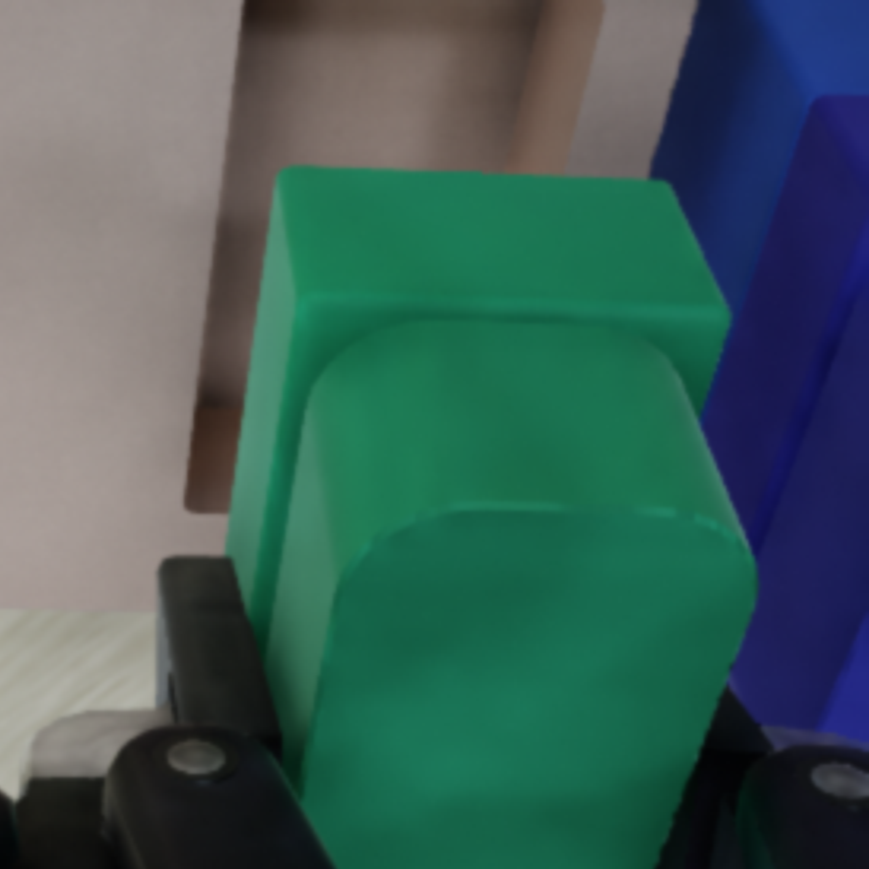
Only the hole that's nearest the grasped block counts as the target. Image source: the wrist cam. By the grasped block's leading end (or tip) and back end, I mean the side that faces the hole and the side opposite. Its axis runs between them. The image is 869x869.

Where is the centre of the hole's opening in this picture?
(372, 282)
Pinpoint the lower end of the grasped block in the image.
(411, 475)
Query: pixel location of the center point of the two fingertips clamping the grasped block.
(393, 653)
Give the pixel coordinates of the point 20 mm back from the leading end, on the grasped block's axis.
(444, 634)
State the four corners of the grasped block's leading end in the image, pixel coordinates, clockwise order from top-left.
(275, 162), (675, 178), (518, 722), (202, 711)
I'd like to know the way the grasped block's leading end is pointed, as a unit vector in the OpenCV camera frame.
[0.01, -0.64, 0.77]
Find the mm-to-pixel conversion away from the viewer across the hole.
8.0
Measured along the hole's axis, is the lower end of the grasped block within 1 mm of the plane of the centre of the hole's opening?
No
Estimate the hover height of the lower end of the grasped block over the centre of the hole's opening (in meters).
0.030
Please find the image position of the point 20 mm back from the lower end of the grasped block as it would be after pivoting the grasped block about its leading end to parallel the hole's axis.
(447, 638)
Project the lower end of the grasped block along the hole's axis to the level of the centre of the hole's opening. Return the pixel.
(368, 282)
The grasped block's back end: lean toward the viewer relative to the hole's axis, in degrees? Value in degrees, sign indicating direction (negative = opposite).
1
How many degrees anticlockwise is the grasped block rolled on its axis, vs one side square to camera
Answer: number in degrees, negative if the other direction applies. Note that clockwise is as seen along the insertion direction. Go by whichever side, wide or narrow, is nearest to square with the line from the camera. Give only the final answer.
-18
